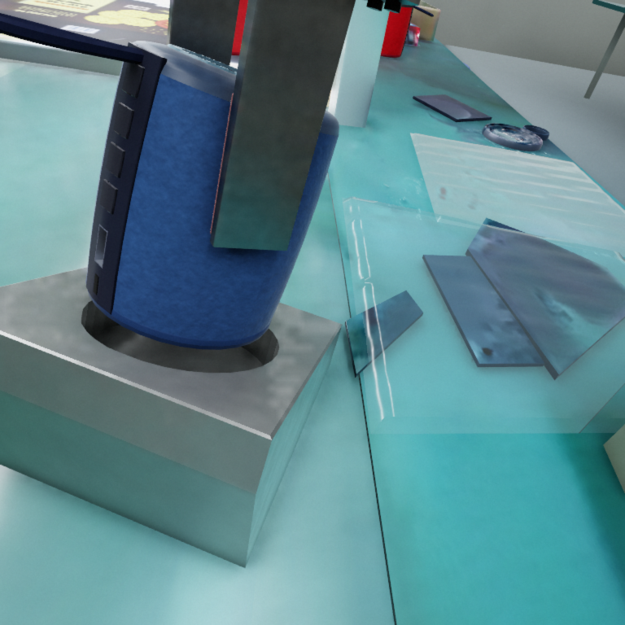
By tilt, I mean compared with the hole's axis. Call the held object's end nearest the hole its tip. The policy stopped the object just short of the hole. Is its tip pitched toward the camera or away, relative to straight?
Its tip is pitched away from the camera.

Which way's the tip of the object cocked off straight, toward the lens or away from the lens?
Away

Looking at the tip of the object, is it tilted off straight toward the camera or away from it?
Away

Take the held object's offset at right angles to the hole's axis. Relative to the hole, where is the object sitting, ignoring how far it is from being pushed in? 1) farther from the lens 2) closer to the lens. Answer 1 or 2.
1

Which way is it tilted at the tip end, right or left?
left

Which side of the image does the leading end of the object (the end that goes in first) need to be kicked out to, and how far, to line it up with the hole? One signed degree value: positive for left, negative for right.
-3°

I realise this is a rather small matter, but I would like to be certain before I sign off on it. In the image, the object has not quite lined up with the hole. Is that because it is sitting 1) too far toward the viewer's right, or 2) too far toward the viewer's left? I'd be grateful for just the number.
2
